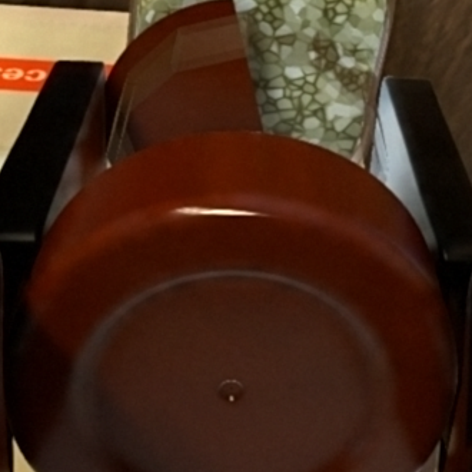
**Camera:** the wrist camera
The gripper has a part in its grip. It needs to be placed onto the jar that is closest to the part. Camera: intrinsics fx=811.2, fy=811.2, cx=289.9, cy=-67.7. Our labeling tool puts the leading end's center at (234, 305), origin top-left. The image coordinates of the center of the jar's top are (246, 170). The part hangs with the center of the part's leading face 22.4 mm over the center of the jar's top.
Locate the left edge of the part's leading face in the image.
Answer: (29, 299)
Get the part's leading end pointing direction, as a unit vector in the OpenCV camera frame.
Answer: [-0.04, -0.31, 0.95]
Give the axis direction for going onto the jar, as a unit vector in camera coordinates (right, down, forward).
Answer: [-0.01, -0.41, 0.91]
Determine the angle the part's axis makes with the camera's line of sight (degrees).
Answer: 43
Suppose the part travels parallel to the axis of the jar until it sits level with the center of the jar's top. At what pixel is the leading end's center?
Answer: (243, 168)
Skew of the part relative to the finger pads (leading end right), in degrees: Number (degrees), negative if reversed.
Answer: 0
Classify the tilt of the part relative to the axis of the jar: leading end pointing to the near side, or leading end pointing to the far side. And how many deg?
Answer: 6° to the far side
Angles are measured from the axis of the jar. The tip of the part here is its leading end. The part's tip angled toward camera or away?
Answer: away
